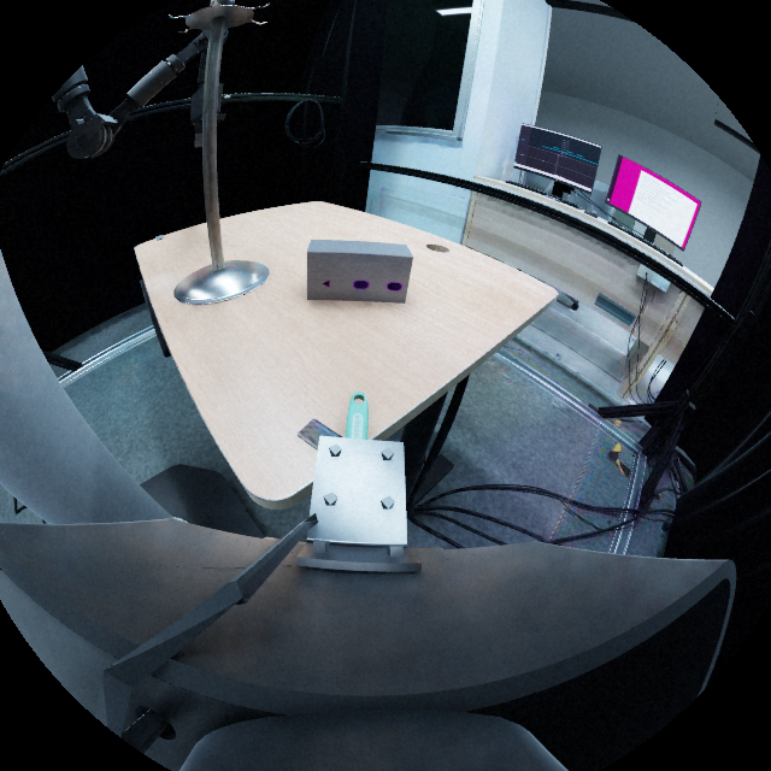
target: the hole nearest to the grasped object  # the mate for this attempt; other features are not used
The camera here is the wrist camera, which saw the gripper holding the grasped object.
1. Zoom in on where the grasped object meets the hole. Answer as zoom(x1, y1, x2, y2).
zoom(250, 260, 460, 470)
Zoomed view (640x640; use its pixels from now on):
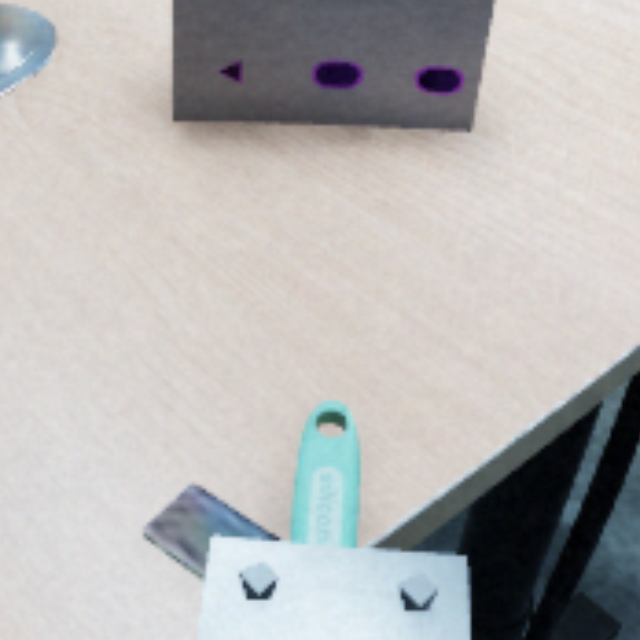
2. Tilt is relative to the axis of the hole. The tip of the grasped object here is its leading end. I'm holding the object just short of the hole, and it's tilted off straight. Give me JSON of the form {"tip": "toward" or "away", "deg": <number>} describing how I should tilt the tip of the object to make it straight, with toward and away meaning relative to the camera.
{"tip": "away", "deg": 8}
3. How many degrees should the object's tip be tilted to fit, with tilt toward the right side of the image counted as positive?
-7°
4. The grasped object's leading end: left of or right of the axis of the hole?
left
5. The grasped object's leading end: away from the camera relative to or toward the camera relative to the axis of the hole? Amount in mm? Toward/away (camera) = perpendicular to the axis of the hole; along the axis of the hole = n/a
away, 1 mm
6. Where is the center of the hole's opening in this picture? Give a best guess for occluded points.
(337, 74)
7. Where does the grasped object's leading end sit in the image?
(332, 403)
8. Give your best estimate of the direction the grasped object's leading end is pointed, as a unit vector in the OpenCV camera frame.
[0.01, -0.79, 0.61]
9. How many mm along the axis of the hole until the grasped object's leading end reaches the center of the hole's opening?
Hard to tell at this size: about 163 to 200 mm. A closer look would settle it.
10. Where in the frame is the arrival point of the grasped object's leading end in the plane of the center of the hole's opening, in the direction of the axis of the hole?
(311, 79)
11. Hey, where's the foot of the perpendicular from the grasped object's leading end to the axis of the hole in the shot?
(375, 396)
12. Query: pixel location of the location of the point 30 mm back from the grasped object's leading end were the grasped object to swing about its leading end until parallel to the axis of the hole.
(340, 501)
